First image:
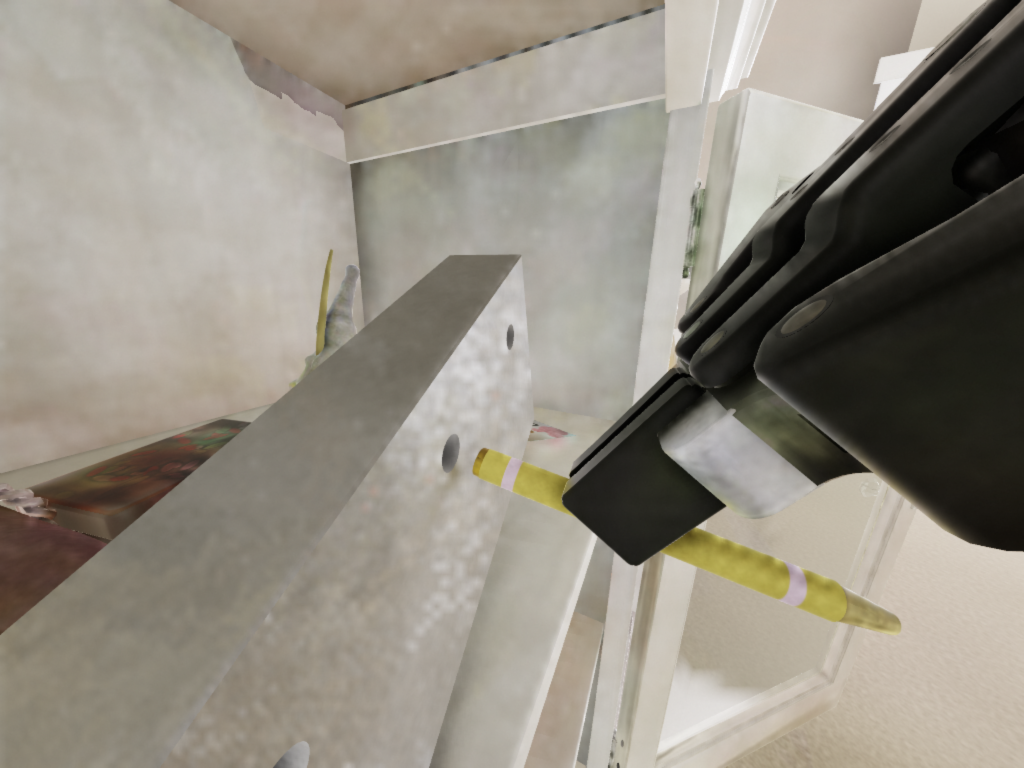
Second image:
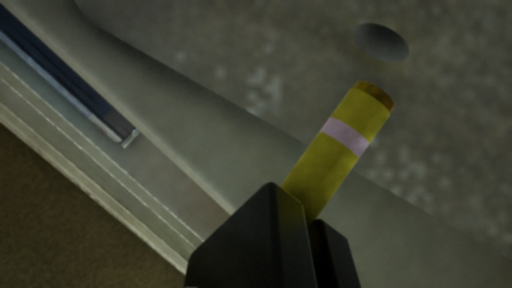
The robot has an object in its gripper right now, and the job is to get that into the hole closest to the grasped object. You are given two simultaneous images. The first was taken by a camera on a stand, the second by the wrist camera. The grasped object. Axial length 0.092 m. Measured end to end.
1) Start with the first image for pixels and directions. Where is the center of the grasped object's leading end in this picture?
(477, 460)

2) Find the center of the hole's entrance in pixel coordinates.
(451, 453)

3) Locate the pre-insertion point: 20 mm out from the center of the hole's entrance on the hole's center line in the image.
(531, 466)

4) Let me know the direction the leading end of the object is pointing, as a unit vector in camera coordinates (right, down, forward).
[-0.93, -0.31, 0.22]

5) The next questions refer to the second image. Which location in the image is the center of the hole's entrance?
(380, 43)

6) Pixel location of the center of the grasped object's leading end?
(376, 92)

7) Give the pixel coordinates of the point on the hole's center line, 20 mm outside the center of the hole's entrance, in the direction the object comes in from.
(322, 147)

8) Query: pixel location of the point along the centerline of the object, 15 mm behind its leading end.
(325, 163)

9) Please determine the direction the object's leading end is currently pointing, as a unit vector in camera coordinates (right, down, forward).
[0.59, -0.81, 0.05]

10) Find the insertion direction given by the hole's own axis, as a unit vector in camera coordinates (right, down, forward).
[0.50, -0.83, 0.24]

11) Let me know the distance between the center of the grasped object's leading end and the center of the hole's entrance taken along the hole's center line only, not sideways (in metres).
0.0044 m

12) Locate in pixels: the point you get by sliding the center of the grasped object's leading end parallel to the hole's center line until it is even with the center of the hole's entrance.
(387, 72)

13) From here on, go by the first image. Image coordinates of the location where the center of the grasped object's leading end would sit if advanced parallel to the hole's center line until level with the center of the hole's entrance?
(462, 458)

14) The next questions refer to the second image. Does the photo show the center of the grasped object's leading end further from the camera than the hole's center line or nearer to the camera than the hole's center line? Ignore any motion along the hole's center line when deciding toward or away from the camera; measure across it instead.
further

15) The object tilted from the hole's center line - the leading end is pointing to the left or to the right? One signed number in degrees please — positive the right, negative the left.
7

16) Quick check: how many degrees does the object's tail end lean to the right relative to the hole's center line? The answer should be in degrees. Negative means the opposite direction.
-7

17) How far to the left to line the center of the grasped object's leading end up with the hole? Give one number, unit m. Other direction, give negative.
0.0033

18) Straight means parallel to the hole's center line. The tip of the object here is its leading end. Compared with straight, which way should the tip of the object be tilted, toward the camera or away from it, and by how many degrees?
Away from the camera, 11°

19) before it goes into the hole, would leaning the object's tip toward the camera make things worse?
yes

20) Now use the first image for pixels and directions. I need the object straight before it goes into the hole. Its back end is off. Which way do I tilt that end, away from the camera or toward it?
Toward the camera.
